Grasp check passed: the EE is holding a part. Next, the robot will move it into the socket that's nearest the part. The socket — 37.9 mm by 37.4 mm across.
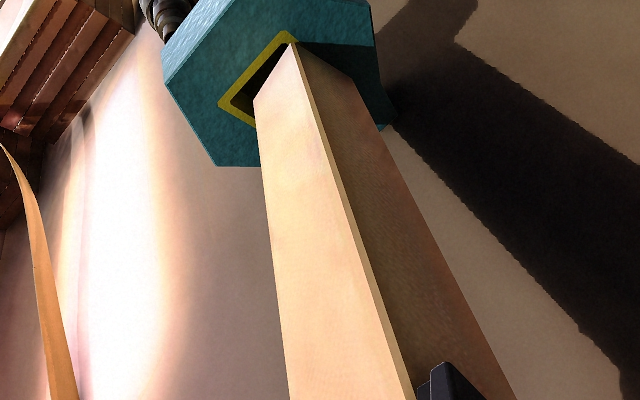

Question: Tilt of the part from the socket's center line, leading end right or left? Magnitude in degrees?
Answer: Right, 4.0°

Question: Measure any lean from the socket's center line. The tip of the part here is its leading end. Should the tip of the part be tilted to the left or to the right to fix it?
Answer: The tip should be tilted to the left.

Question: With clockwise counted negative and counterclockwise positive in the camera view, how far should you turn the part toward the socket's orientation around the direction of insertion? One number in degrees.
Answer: -9.4°

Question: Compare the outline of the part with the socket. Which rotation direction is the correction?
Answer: Clockwise

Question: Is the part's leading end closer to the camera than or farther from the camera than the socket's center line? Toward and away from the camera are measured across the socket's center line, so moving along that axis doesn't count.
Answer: Closer

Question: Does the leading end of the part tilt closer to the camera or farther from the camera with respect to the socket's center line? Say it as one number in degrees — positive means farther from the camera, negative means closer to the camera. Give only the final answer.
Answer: +9.6

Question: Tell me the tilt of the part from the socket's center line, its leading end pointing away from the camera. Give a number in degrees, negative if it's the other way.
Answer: +9.6
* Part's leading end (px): [302, 90]
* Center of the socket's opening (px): [285, 94]
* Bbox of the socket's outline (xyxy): [228, 41, 339, 138]
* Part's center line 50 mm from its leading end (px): [321, 152]
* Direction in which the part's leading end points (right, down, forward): [-0.17, -0.65, 0.74]
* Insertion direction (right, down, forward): [-0.29, -0.72, 0.63]
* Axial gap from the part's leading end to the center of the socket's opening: 3.7 mm
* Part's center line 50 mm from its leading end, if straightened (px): [336, 164]
